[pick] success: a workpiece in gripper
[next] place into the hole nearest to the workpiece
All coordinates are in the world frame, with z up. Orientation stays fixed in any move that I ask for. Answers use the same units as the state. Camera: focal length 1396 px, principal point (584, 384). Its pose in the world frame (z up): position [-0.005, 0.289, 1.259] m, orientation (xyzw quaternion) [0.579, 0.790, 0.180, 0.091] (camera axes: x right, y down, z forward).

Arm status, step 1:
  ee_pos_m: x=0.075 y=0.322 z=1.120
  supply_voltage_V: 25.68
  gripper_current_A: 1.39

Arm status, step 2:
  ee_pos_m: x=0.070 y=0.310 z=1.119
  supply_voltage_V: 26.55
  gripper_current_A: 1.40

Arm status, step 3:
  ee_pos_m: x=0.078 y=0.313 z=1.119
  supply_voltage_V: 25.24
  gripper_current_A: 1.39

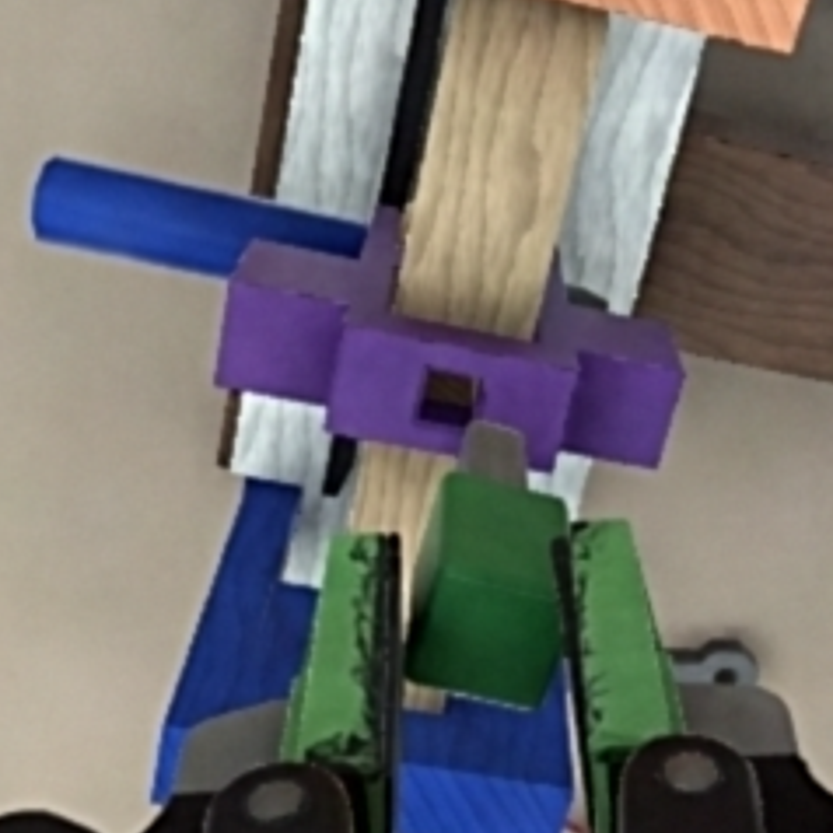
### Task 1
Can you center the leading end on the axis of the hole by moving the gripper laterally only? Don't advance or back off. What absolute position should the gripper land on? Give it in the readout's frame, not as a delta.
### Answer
x=0.081 y=0.308 z=1.119
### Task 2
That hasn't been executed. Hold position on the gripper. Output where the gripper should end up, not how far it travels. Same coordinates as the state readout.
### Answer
x=0.078 y=0.313 z=1.119
